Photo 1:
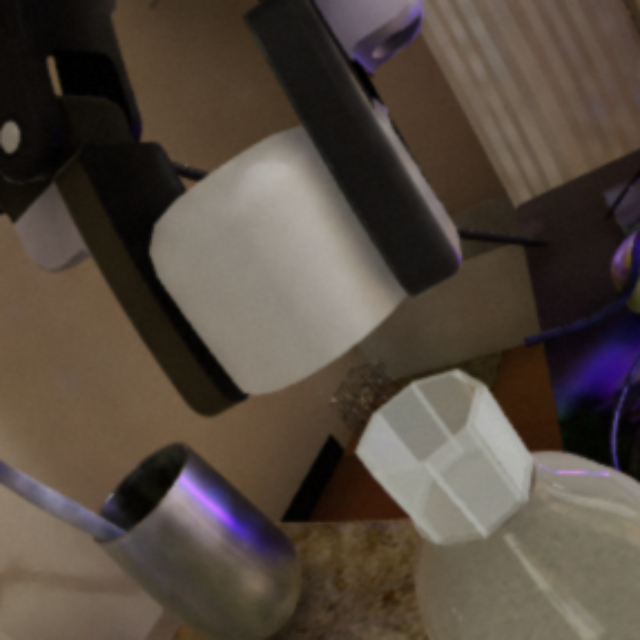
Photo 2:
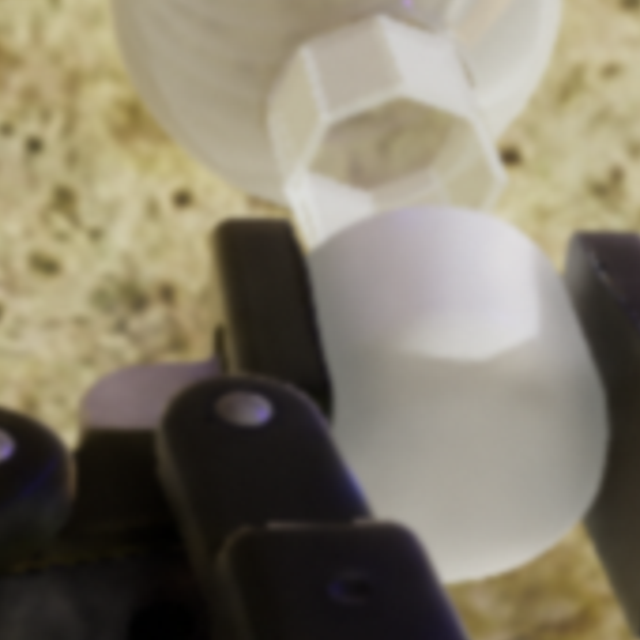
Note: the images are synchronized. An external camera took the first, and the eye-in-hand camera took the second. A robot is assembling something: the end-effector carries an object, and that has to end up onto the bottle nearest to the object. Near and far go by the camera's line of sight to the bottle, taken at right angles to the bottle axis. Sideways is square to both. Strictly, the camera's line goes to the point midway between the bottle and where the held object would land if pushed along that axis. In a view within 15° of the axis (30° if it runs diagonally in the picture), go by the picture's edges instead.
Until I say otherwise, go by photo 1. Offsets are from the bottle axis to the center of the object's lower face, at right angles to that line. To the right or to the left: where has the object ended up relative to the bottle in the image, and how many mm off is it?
To the left, 2 mm
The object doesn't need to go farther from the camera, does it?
Yes, it does.
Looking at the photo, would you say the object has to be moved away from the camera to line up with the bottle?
Yes
